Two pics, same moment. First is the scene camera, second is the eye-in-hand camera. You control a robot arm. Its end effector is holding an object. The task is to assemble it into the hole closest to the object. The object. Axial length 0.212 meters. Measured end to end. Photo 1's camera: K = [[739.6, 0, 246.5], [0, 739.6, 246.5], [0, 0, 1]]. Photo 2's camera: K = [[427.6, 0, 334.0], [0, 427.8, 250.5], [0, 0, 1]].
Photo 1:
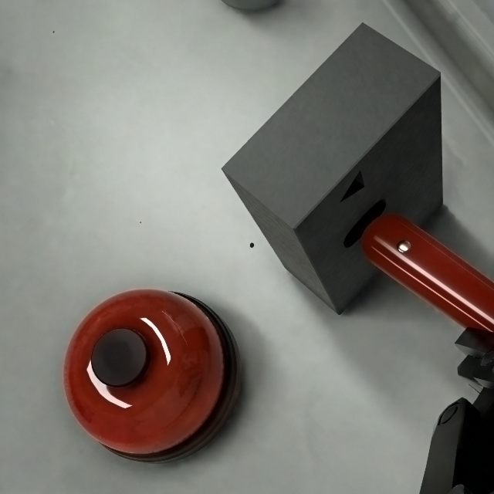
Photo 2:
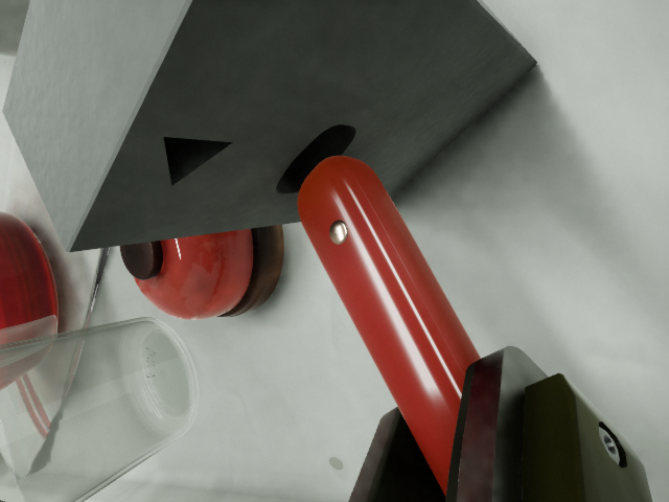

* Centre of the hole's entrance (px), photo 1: [365, 223]
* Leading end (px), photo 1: [369, 226]
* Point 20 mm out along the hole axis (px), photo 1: [409, 258]
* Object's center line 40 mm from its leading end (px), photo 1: [461, 293]
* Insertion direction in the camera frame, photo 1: [-0.68, -0.60, 0.41]
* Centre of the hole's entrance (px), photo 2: [315, 161]
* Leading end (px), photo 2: [321, 168]
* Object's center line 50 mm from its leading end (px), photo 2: [442, 393]
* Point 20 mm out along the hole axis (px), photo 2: [366, 237]
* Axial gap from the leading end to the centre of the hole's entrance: 1.9 mm
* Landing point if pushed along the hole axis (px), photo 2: [316, 161]
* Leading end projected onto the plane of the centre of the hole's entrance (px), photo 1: [365, 223]

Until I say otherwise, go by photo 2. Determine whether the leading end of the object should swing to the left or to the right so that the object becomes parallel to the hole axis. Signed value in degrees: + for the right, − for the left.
-5

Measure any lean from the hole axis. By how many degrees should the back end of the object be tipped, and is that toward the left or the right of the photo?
5°, toward the right.

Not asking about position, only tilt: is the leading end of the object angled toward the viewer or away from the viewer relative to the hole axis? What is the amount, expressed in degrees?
Away, 8°

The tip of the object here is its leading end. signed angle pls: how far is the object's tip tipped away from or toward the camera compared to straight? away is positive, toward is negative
+8°

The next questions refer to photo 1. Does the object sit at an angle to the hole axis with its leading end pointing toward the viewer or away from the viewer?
Away

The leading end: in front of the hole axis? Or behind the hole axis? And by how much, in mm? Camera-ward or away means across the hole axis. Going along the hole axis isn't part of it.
Behind, 0.2 mm
